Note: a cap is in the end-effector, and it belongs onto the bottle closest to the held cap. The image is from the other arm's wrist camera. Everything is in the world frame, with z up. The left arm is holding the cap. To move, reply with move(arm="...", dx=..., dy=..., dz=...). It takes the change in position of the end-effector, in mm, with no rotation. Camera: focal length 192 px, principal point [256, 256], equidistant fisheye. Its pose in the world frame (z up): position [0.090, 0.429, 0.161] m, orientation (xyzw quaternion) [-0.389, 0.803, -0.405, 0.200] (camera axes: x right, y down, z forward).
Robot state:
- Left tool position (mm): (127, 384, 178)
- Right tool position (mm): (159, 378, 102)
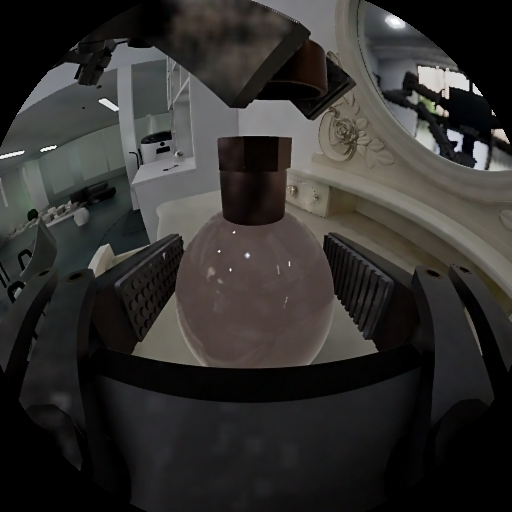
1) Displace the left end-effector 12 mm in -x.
move(arm="left", dx=-12, dy=0, dz=0)
